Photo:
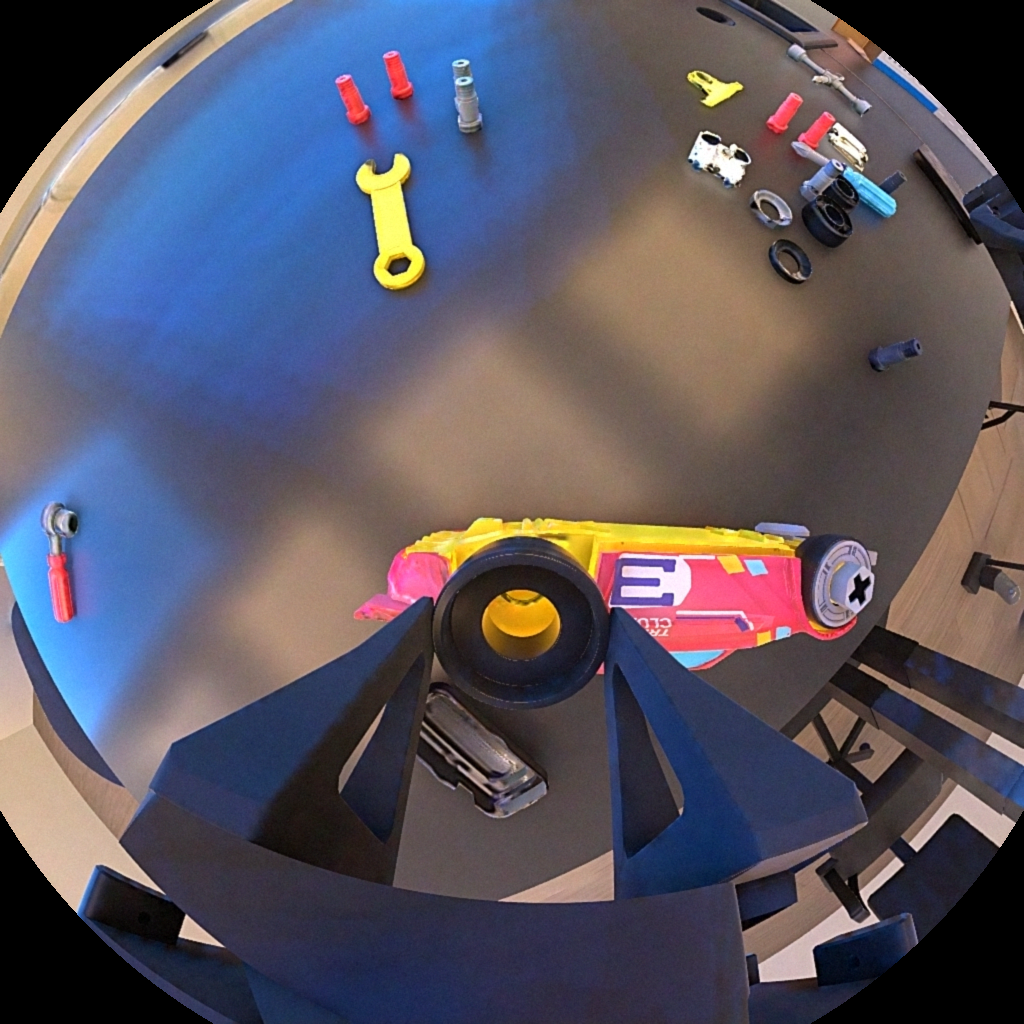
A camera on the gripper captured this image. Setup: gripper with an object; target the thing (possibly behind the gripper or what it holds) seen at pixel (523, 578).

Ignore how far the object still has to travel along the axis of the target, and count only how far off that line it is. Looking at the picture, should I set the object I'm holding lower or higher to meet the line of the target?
higher
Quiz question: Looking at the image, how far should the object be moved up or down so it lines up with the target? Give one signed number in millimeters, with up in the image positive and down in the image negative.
+4.6 mm
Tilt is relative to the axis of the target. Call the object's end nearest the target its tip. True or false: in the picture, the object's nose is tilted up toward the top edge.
True
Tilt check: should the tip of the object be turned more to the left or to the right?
left
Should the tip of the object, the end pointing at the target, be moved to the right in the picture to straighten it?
No
